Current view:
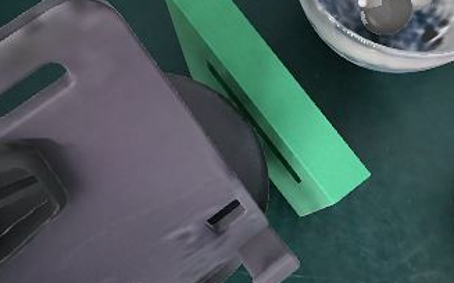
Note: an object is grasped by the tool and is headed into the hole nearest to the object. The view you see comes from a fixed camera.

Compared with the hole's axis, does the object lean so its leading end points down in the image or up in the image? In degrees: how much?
Up, 1°

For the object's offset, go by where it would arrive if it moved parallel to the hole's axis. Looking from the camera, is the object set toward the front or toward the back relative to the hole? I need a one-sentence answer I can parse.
It is set toward the front.

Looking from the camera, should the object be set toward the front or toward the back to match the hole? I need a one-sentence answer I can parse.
It should be set toward the back.

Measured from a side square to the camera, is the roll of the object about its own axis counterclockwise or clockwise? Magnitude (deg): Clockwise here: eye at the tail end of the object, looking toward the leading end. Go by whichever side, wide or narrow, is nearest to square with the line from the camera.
Counterclockwise, 14°

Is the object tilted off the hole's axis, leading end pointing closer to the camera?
Yes

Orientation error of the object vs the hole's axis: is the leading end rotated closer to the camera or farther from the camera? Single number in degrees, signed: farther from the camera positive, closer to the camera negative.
-4

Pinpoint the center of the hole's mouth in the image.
(252, 121)

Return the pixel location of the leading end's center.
(245, 118)

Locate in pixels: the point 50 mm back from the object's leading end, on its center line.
(135, 199)

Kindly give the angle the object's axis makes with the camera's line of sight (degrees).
82°

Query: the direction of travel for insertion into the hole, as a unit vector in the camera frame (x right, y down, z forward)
[0.79, -0.59, 0.18]

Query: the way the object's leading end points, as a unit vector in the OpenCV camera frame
[0.78, -0.61, 0.11]

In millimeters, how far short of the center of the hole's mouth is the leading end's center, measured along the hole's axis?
3.2 mm

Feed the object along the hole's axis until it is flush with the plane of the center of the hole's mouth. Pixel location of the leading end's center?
(252, 113)
